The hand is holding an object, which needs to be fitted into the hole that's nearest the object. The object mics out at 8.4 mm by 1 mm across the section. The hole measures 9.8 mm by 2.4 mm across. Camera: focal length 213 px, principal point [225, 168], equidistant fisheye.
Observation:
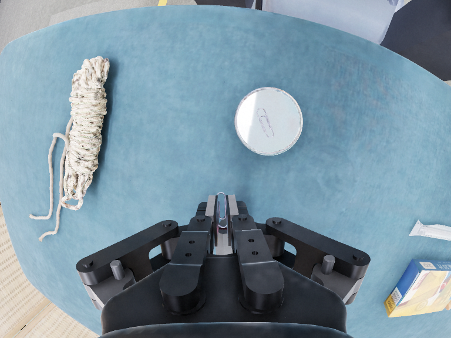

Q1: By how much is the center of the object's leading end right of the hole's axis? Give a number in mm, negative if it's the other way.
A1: -1.7
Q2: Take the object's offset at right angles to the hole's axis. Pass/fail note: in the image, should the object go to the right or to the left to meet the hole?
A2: To the right
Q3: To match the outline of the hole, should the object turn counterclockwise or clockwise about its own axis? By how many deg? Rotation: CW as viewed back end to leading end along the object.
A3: Can't tell exactly from this view: somewhere between 35.0 deg clockwise and 8.0 deg counterclockwise. I'd look again from closer, or from another side.
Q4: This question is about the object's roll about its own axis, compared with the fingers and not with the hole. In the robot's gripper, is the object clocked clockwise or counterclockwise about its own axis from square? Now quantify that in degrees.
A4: Hard to tell from this view: probably between 39.0 deg clockwise and 4.0 deg counterclockwise. A closer look or another angle would help.
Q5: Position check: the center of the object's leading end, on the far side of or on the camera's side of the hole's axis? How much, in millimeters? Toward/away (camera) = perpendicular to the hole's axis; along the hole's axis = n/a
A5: camera's side, 0.3 mm
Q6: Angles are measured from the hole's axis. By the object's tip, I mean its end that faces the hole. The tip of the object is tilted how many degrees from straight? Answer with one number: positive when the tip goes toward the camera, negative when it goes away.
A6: +8.0°
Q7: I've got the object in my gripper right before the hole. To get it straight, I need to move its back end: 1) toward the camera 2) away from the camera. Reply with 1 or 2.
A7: 1
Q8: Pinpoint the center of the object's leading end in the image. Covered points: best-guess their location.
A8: [222, 227]
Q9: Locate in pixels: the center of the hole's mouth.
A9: [224, 228]
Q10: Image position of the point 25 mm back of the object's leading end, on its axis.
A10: [221, 196]
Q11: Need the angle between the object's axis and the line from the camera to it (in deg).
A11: 68.9 deg
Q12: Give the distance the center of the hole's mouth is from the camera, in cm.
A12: 17.0 cm
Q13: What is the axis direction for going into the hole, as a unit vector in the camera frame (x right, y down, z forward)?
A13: [0.04, 0.97, 0.23]
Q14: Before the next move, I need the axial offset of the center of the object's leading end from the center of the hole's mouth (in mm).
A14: 1.2 mm
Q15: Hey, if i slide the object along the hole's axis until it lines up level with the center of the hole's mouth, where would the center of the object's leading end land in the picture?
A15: [222, 229]
